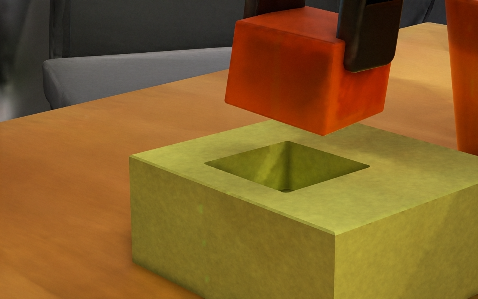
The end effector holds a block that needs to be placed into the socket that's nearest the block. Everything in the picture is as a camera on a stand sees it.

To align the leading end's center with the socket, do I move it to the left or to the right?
Left
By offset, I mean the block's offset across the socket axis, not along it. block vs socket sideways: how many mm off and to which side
5 mm, right
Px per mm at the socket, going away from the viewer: 1.0
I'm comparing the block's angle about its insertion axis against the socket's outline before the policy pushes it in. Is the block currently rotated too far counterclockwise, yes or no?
Yes.
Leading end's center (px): (304, 108)
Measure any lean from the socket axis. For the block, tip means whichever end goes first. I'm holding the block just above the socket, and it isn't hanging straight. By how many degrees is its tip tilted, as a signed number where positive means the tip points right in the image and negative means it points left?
-6°
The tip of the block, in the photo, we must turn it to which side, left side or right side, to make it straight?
right
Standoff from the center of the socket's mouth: 17 mm
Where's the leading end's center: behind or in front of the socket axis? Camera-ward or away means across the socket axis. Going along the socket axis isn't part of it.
Behind
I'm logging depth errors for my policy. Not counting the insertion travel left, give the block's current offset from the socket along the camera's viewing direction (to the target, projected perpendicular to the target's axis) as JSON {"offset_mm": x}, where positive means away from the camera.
{"offset_mm": 7}
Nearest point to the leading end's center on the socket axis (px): (287, 113)
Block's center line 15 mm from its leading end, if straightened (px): (305, 61)
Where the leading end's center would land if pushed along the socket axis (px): (303, 158)
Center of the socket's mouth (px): (286, 164)
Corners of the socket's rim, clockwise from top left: (202, 163), (287, 139), (372, 166), (285, 193)
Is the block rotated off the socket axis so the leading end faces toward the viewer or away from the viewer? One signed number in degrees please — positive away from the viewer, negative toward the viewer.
3
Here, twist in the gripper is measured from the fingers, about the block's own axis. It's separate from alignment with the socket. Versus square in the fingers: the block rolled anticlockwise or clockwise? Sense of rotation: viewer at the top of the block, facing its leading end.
Anticlockwise
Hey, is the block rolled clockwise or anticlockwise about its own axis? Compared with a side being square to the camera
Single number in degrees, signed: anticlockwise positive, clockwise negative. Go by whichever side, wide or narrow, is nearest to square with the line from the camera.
-31
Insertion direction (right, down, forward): [0.00, 0.95, 0.30]
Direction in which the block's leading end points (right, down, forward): [-0.11, 0.93, 0.36]
